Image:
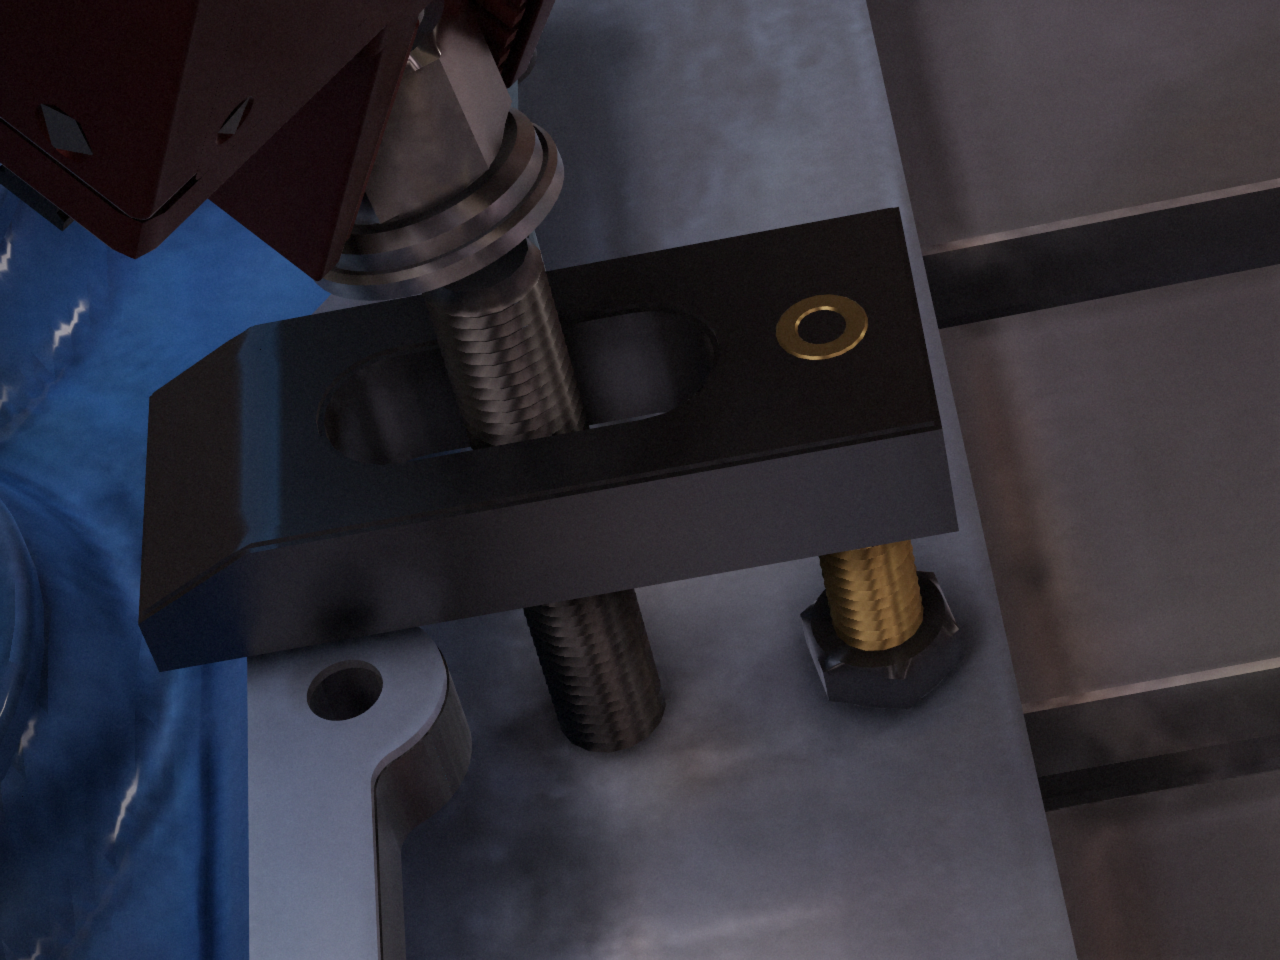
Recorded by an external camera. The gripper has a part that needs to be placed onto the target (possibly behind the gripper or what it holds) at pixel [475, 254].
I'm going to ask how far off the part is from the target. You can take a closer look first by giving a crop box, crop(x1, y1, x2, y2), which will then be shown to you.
crop(270, 20, 680, 430)
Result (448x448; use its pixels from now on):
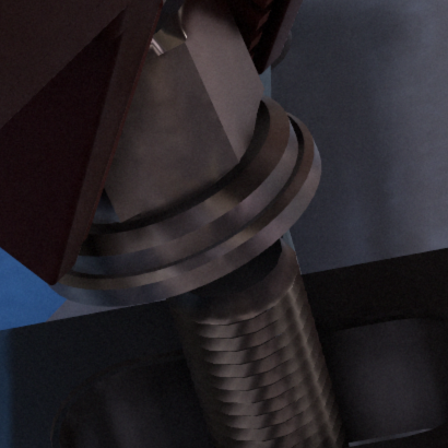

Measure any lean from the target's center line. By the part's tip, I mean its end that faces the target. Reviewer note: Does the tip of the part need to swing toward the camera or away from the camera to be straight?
The tip needs to swing 10.0° away from the camera.

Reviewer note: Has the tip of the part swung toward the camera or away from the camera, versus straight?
The tip has swung 10.0° toward the camera.

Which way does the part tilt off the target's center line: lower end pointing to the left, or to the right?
Right

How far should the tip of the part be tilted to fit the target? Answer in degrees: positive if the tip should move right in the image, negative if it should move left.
-6.9°

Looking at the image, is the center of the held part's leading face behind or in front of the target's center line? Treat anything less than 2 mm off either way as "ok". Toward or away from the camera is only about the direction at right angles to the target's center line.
ok

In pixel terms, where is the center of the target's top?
[224, 256]

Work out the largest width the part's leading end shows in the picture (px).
302

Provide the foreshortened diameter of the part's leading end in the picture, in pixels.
149

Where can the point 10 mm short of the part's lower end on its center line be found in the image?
[144, 135]

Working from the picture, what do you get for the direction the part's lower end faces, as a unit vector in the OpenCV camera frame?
[0.33, 0.75, 0.58]

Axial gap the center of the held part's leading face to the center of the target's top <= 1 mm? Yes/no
No

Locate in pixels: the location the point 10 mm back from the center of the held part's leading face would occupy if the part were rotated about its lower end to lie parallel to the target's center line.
[157, 140]
